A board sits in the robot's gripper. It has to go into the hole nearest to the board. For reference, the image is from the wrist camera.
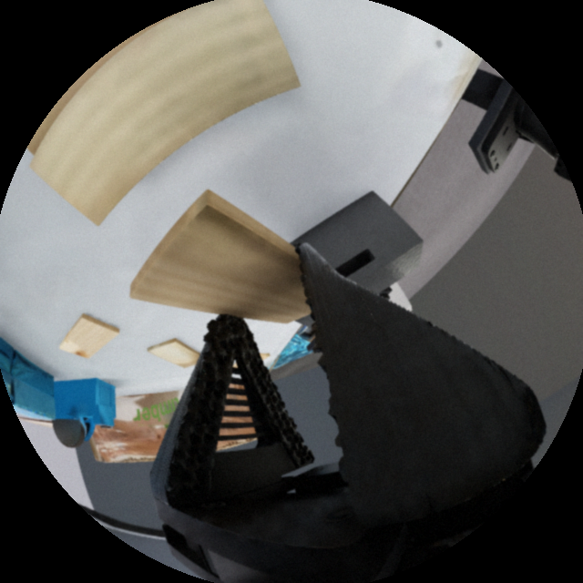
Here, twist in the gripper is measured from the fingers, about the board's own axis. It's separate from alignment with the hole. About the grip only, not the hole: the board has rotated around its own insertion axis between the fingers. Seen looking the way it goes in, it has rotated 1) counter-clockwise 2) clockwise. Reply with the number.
2

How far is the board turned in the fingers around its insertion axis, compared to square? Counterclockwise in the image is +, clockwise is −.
-11.1°

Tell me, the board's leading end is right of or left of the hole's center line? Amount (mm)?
16 mm left

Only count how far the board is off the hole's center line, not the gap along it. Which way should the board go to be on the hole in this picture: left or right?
right

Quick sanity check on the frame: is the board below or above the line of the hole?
Below

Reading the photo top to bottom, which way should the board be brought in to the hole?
Toward the top

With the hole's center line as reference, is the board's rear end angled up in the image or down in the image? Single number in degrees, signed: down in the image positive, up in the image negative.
6.5

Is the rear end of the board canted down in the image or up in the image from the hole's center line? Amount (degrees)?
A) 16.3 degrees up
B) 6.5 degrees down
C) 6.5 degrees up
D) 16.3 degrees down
B

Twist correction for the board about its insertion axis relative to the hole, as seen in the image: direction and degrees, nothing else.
counterclockwise 9.6°

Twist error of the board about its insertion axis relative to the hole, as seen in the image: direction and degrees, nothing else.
clockwise 9.6°
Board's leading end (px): (315, 306)
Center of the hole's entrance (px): (340, 273)
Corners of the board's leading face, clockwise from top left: (284, 316), (348, 286), (352, 295), (286, 324)
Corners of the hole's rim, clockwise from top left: (306, 287), (367, 248), (375, 258), (311, 298)
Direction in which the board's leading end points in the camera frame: [0.52, 0.20, 0.83]
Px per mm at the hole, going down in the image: 1.3
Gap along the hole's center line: 9 mm
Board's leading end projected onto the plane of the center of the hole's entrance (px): (320, 310)
